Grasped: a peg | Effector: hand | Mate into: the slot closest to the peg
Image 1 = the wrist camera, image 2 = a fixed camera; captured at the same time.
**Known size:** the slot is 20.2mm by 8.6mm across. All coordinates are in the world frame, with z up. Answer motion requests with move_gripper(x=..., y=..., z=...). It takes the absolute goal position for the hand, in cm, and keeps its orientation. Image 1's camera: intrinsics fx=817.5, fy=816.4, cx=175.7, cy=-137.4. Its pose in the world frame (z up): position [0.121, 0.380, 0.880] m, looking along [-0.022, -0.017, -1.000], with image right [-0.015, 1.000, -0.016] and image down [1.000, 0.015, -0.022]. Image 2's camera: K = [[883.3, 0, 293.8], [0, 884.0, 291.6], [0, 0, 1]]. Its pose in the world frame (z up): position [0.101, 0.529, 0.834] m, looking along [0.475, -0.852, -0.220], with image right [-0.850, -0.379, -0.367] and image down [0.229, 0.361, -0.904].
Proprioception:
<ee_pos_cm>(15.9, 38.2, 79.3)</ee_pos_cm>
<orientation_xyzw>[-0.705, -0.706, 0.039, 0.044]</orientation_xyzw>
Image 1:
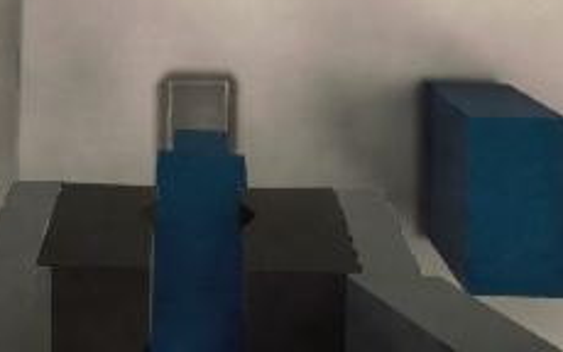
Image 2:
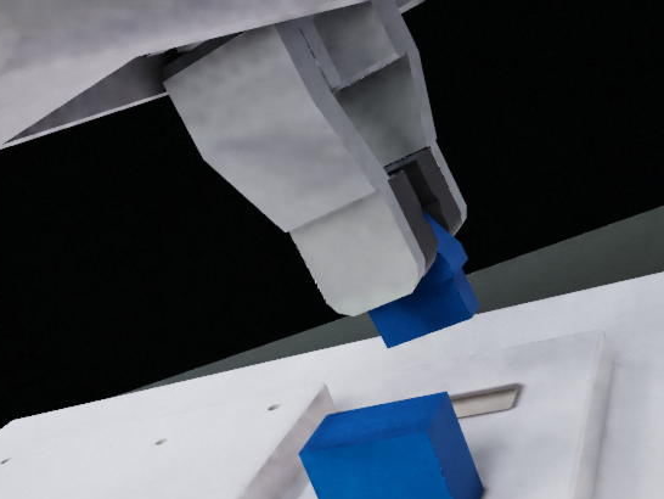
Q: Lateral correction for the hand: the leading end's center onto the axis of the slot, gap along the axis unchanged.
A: move_gripper(x=15.9, y=38.2, z=79.3)
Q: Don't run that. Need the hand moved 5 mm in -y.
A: move_gripper(x=15.9, y=37.7, z=79.3)
